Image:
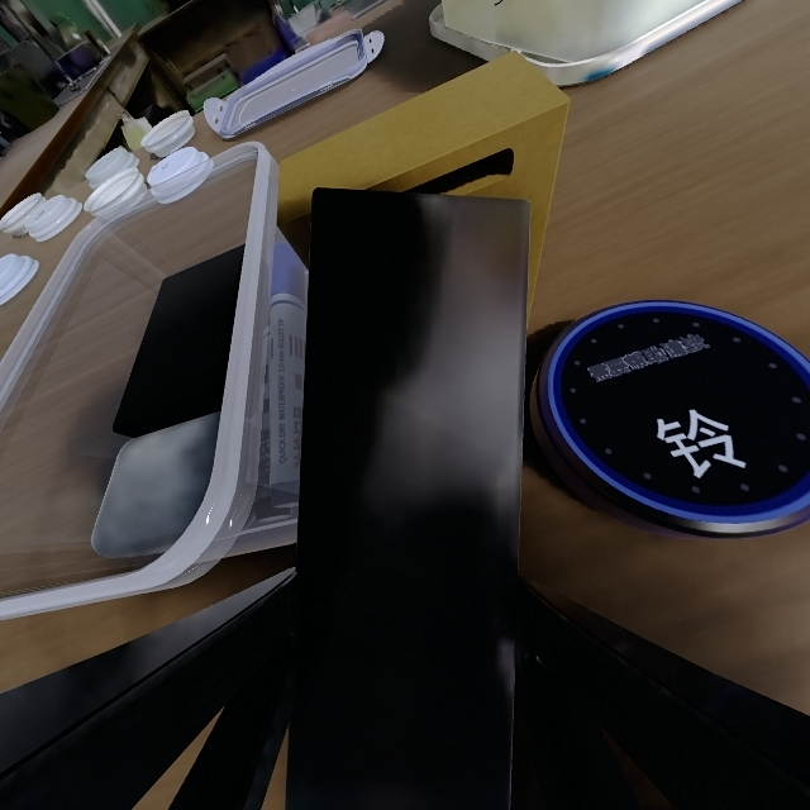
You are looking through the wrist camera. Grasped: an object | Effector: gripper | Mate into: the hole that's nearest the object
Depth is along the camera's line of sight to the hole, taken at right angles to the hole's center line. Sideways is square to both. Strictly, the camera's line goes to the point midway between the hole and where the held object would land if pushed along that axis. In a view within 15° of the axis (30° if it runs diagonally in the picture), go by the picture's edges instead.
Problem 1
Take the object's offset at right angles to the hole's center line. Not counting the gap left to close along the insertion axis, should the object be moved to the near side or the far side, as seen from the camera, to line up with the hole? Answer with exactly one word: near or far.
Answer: far

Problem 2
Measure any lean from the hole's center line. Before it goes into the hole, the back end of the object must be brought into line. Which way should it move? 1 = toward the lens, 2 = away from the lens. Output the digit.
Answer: 1

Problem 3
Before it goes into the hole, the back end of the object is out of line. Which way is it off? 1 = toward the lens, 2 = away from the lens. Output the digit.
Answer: 2

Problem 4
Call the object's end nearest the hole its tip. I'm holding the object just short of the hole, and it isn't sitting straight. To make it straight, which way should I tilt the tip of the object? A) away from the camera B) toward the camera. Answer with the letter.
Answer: A

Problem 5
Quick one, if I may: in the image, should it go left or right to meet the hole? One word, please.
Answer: left

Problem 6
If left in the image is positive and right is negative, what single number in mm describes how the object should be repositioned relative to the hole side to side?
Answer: +1.8 mm

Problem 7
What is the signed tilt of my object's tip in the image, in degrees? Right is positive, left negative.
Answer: 21°

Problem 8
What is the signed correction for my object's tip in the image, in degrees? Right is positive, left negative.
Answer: -21°

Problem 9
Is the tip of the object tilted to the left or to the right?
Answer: The tip is tilted to the right.

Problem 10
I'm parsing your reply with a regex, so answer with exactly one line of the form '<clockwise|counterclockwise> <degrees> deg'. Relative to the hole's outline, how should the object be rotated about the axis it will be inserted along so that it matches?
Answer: counterclockwise 15 deg

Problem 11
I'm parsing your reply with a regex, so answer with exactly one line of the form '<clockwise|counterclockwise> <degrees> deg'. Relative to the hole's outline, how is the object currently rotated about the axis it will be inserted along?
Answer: clockwise 15 deg

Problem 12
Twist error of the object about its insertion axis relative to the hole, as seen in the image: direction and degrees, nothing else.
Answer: clockwise 15°
